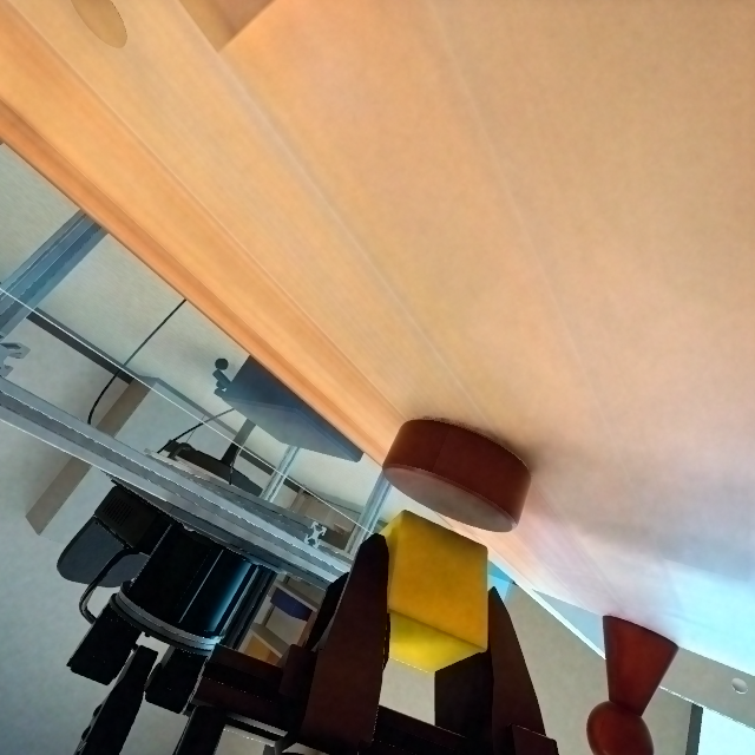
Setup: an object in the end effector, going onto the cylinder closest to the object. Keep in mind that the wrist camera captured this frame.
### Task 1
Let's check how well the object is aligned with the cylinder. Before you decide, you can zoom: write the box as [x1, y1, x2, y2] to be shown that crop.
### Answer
[310, 380, 600, 670]
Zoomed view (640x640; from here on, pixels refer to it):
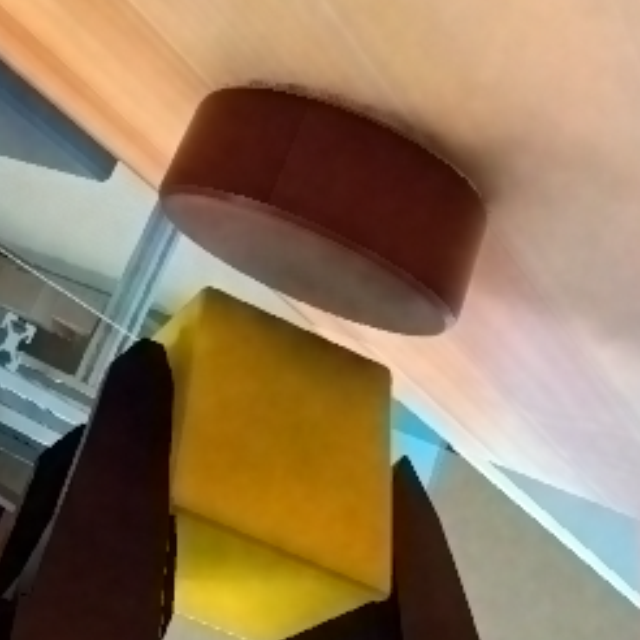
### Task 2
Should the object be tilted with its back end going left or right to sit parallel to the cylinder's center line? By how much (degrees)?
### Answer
13° left
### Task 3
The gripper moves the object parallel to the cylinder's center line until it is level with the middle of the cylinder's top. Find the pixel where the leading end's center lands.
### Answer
(280, 290)
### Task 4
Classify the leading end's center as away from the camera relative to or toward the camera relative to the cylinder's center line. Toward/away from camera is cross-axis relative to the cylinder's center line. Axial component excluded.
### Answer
Away
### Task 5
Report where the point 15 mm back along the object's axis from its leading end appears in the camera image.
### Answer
(237, 469)
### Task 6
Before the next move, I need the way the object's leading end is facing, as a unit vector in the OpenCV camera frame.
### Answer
[0.19, -0.63, 0.76]
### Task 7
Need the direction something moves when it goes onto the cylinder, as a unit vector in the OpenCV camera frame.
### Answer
[0.43, -0.81, 0.39]
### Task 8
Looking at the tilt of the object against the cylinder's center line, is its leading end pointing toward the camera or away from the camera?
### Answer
Away
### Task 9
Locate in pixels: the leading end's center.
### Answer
(250, 366)
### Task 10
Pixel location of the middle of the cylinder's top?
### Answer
(295, 269)
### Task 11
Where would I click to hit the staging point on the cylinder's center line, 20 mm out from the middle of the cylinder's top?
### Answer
(237, 416)
